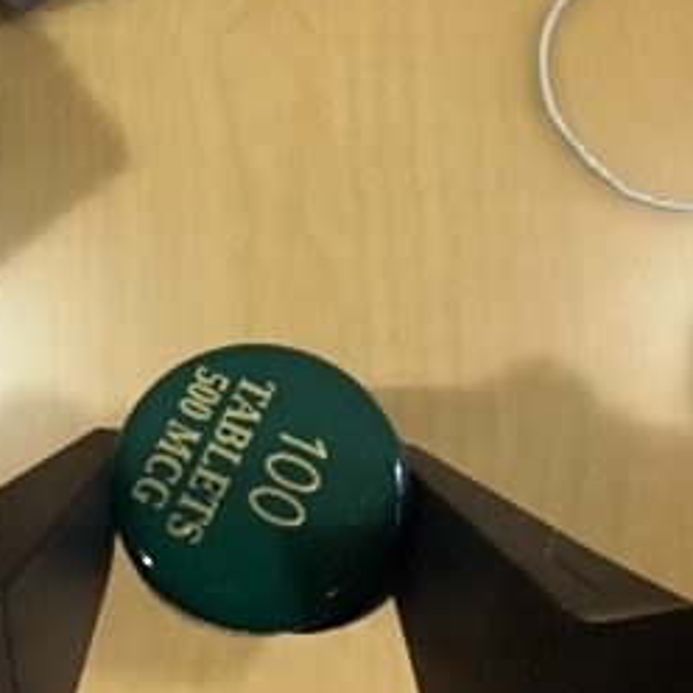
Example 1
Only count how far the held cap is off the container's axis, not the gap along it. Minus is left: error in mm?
-7.1 mm
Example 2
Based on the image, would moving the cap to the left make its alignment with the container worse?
Yes
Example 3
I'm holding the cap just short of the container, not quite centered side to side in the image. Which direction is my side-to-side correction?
Rightward.
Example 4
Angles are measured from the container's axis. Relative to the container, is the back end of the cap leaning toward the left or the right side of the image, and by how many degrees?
Toward the right side, 10 degrees
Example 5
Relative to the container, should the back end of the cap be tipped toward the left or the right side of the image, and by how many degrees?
Toward the left side, 10 degrees
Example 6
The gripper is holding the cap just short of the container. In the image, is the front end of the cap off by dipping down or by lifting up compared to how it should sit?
down
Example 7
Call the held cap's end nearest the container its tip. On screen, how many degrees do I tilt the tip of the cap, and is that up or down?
24°, up
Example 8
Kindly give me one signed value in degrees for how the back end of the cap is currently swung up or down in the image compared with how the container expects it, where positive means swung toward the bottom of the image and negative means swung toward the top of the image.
-24°
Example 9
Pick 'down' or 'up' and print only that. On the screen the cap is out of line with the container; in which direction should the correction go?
down
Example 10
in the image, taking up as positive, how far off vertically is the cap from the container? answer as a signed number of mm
+9.1 mm
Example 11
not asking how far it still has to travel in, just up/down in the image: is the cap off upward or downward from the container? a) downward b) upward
b
